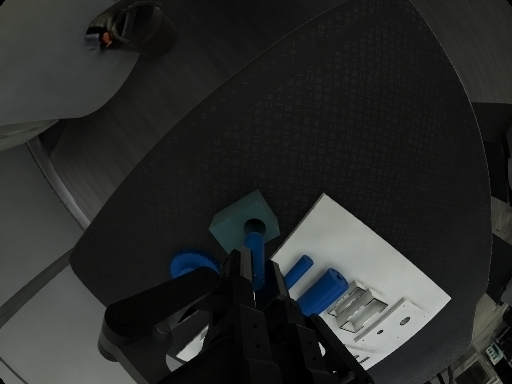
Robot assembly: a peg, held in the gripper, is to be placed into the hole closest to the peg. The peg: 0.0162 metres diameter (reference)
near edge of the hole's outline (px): [254, 218]
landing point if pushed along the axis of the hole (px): [254, 232]
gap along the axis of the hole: 12 mm
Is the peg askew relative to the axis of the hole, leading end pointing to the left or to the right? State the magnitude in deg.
0 degrees
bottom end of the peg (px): [254, 239]
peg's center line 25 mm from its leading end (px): [253, 259]
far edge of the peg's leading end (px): [253, 247]
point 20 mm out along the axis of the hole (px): [254, 240]
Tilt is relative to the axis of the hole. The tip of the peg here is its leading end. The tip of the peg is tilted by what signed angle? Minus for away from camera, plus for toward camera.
+6°
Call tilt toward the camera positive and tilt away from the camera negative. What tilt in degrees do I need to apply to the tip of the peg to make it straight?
-6°
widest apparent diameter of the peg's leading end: 20 px
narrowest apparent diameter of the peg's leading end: 16 px
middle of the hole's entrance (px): [254, 228]
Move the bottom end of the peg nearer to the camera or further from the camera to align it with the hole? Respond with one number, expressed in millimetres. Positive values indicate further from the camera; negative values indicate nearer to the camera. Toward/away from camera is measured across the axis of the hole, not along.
-4
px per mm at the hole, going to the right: 1.2
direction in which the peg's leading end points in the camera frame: [0.02, -0.40, 0.92]
